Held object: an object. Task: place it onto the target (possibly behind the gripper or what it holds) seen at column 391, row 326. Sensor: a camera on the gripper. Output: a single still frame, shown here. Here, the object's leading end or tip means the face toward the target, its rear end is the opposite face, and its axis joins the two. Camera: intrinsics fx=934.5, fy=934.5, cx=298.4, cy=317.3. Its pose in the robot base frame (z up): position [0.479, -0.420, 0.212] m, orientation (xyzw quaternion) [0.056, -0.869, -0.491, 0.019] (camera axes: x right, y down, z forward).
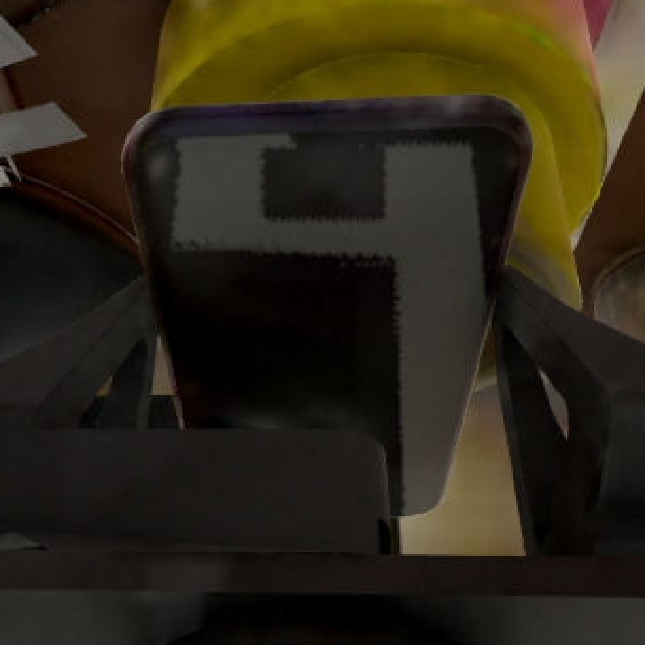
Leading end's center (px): (324, 349)
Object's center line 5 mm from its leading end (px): (324, 366)
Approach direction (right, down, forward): [0.02, -0.86, 0.52]
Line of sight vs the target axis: 59°
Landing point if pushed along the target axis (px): (324, 315)
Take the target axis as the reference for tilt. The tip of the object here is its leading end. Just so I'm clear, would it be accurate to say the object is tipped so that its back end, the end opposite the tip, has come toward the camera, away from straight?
Yes
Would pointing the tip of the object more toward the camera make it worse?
No
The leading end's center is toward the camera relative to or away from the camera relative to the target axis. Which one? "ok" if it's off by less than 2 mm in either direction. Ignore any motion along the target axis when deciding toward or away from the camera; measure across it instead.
Toward
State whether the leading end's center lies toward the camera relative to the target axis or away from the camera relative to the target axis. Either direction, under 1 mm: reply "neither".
Toward
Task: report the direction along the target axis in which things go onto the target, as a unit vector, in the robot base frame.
[0.00, 0.00, -1.00]
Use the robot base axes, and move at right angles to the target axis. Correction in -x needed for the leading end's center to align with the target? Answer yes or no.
Yes
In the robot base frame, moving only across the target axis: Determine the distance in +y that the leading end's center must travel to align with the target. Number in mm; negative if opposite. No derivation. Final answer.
2.9
